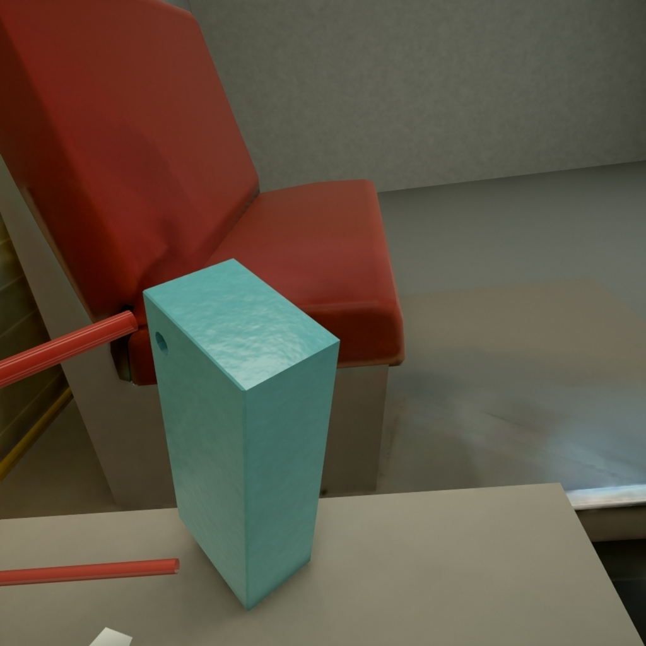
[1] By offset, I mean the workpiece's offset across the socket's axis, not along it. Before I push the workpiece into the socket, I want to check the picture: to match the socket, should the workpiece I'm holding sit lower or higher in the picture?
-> lower
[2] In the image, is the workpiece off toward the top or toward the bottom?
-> Top
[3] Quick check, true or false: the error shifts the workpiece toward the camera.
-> True
